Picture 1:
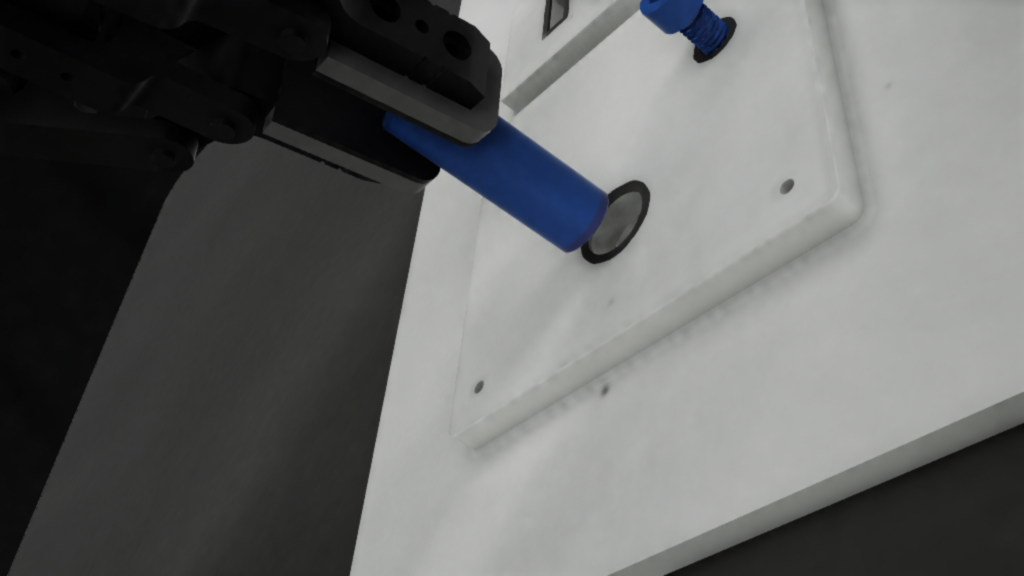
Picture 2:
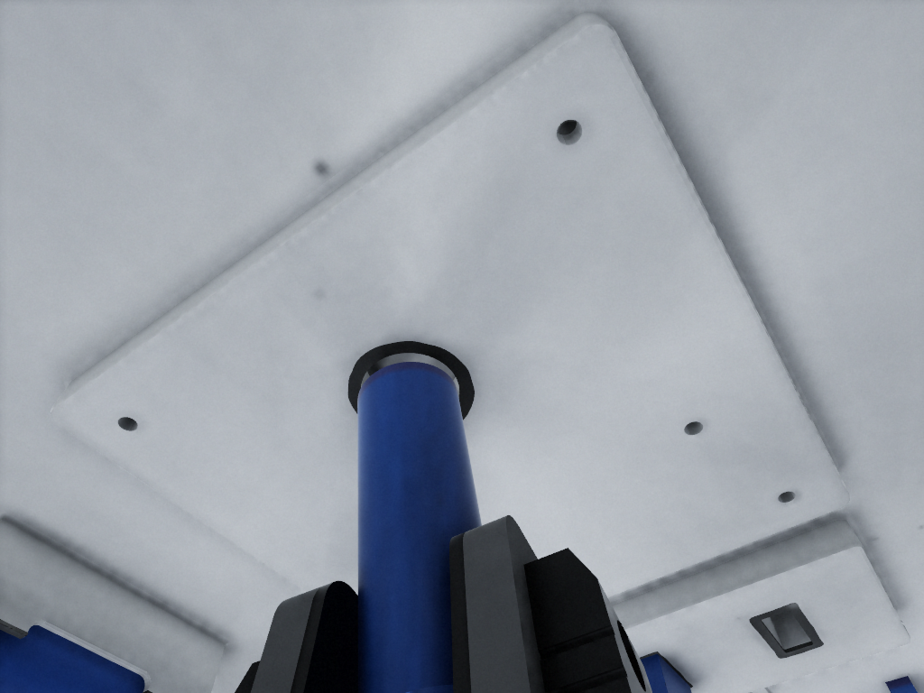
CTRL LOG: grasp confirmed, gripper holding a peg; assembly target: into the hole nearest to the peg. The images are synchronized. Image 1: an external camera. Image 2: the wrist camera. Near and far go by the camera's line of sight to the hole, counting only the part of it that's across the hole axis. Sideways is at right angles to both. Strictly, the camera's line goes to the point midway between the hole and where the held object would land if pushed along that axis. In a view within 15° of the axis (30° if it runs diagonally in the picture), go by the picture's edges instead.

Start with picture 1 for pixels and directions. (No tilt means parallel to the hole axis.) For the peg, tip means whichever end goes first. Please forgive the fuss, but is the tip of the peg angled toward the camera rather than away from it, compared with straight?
Yes
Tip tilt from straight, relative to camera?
6.8° toward the camera.
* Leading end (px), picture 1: (586, 223)
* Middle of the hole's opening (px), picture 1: (614, 221)
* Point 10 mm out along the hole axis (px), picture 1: (582, 198)
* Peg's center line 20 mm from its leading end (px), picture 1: (515, 173)
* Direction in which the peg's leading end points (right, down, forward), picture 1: [0.78, 0.52, 0.34]
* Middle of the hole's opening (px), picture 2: (410, 392)
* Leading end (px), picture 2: (408, 398)
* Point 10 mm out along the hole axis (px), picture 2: (407, 432)
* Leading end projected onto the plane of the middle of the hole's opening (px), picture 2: (409, 373)
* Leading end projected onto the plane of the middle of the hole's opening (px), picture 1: (606, 237)
